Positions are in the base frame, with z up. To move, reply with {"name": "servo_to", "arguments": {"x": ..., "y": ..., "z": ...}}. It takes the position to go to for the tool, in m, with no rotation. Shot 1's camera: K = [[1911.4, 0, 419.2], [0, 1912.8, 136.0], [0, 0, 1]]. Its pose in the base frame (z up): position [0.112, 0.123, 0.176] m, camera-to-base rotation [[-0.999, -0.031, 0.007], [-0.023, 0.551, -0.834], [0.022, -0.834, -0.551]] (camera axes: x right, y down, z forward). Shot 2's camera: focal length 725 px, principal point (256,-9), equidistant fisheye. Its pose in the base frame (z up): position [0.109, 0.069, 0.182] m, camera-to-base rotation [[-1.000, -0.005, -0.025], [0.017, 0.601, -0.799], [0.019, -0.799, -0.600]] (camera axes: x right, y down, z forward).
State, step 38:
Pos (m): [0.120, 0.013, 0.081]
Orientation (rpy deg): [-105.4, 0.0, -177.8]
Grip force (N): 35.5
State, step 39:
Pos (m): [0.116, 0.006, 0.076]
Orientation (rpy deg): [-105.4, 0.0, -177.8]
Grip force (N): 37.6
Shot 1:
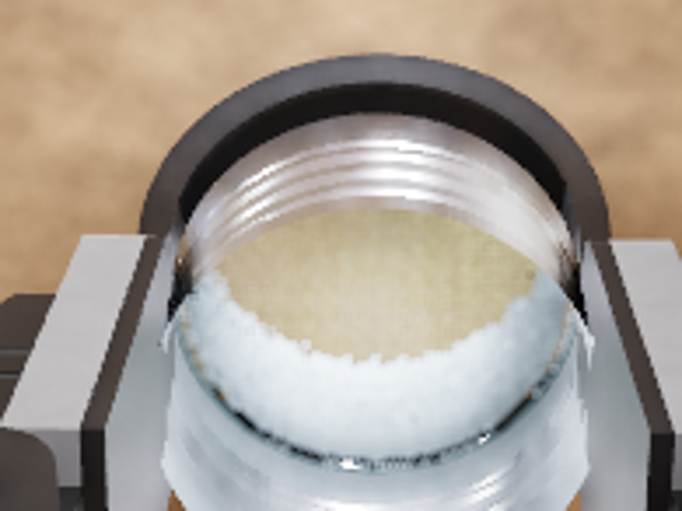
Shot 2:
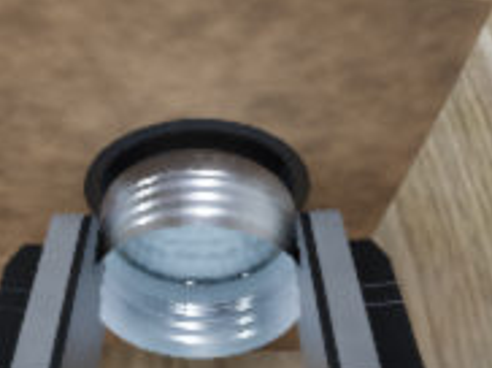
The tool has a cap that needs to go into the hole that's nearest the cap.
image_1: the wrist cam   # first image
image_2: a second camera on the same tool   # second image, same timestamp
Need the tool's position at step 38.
[0.120, 0.013, 0.081]

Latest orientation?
[-105.4, 0.0, -177.8]

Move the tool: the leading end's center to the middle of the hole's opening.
{"name": "servo_to", "arguments": {"x": 0.116, "y": 0.000, "z": 0.076}}
